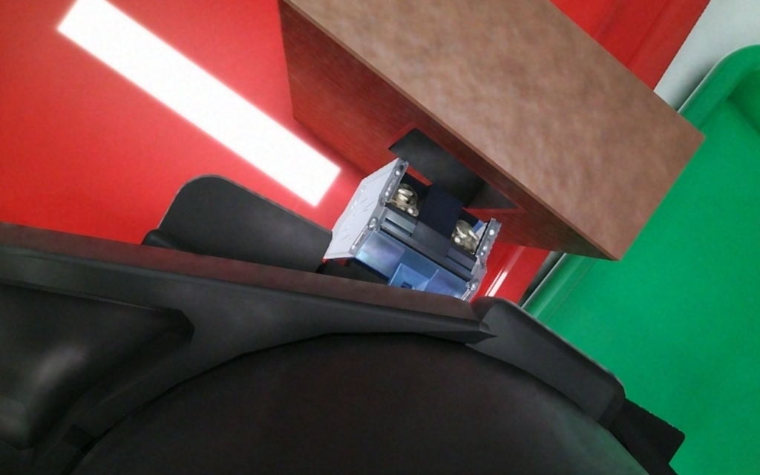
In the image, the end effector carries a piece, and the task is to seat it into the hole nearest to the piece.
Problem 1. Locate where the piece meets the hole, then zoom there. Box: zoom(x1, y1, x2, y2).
zoom(300, 30, 570, 300)
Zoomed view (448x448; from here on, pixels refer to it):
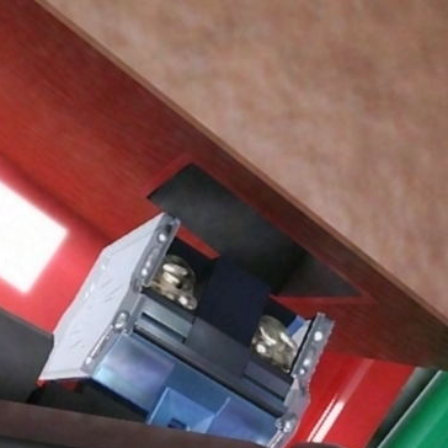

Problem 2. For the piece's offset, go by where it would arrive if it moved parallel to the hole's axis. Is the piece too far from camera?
No

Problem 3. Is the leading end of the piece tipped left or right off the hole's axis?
Left

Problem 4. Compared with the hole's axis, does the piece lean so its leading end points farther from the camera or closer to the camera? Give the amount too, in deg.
9° farther

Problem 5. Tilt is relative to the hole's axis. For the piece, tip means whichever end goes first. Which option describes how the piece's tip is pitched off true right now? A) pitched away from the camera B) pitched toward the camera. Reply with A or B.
A

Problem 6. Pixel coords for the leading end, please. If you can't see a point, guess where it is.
[209, 281]

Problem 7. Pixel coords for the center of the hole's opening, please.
[240, 240]

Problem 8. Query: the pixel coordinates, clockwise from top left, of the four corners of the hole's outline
[144, 197], [191, 160], [366, 296], [275, 297]

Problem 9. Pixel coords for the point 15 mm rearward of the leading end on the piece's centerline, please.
[163, 369]

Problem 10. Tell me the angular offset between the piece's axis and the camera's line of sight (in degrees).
72

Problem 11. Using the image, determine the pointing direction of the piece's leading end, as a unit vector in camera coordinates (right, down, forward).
[0.46, -0.86, 0.20]

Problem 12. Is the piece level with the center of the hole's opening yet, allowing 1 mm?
No

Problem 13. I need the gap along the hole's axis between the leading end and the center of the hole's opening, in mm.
8.6

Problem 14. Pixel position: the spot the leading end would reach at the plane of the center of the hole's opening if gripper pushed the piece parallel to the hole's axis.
[243, 235]

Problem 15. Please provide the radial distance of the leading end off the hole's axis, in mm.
4.1
